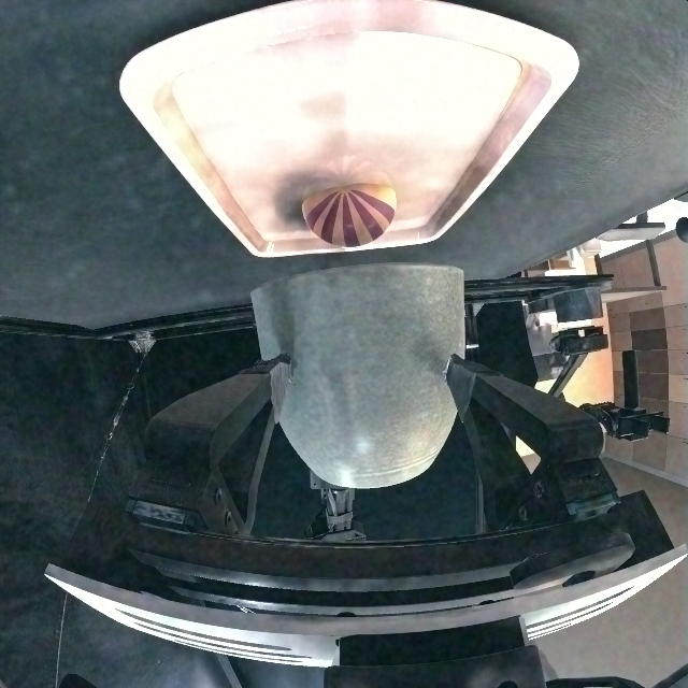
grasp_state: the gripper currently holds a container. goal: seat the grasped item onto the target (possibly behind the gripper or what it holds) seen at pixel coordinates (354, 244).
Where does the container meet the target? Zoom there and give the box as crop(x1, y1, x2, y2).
crop(200, 190, 530, 520)
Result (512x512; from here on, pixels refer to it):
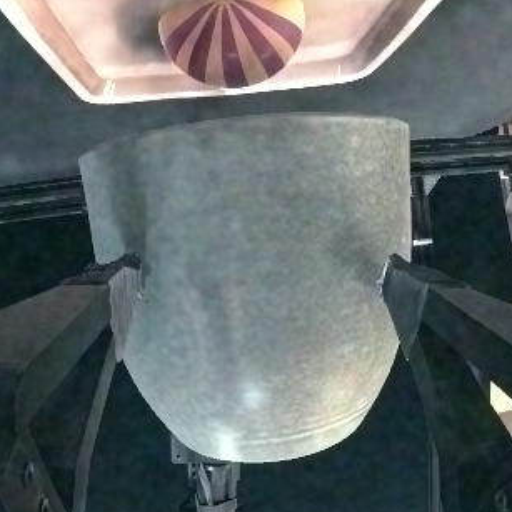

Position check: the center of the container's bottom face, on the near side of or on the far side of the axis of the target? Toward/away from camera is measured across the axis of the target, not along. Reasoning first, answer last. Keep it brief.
Leading end at [245, 141], target at [240, 83]
Gap along the axis ≈ 21.2 mm
Pushed straight on, it lands at [239, 88]
Its miss has a component of 4.6 px to the far side
Scale that way ≈ 0.79 px/mm
Offset = 4.6 / 0.79 = 5.8 mm
Final answer: far side

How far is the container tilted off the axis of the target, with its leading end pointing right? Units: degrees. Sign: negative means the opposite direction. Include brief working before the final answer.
Leading end at [245, 141]
50 mm back along its center line: [257, 271]
If it were straight, that would be at [260, 272]
The difference has a component of 2.8 px left
At about 2.64 px/mm, that's 2.8 / 2.64 = 1.1 mm
Its back end leans asin(1.1 / 50) = 1° that way, so its leading end points right
Final answer: 1

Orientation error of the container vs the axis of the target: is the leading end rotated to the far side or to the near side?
near side

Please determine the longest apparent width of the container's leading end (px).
328 px

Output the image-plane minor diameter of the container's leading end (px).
43 px

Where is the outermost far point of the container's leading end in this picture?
[247, 156]

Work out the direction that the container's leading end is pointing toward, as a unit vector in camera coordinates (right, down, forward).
[-0.09, -0.99, -0.06]

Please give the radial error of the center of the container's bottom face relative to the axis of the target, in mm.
5.9 mm
